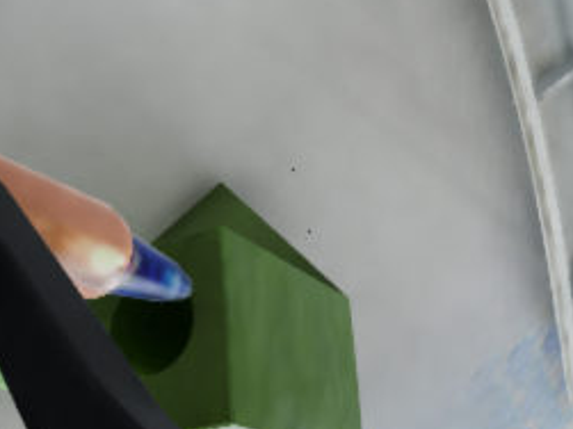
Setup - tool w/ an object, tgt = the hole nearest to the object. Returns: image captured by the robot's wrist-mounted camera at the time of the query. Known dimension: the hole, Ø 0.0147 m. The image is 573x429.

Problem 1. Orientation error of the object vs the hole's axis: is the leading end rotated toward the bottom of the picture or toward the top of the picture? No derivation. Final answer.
Up
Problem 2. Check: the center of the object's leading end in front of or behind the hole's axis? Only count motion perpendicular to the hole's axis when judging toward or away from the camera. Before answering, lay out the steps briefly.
Leading end at (183, 288), hole at (150, 325)
Gap along the axis ≈ 2.8 mm
Pushed straight in, it lands at (194, 293)
Its miss has a component of 28.3 px toward the viewer
Scale that way ≈ 5.53 px/mm
Offset = 28.3 / 5.53 = 5.1 mm
Final answer: In front
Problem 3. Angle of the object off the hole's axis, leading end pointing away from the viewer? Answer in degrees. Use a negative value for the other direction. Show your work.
Leading end at (183, 288)
20 mm back along its center line: (79, 248)
If it were straight, that would be at (92, 246)
The difference has a component of 11.6 px away from the viewer
At about 5.8 px/mm, that's 11.6 / 5.8 = 2.0 mm
Its back end leans asin(2.0 / 20) = 6° that way, so its leading end points toward the viewer
Final answer: -6
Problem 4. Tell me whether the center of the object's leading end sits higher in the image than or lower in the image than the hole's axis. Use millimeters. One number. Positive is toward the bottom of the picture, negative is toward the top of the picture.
-6.5
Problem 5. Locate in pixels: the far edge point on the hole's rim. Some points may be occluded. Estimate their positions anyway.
(115, 309)
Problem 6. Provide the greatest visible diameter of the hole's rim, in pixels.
104 px
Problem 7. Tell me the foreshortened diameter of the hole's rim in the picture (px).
79 px
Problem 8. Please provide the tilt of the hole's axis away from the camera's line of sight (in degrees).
39°
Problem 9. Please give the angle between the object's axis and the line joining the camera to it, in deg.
44°
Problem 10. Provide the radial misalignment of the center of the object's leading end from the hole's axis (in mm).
8.3 mm
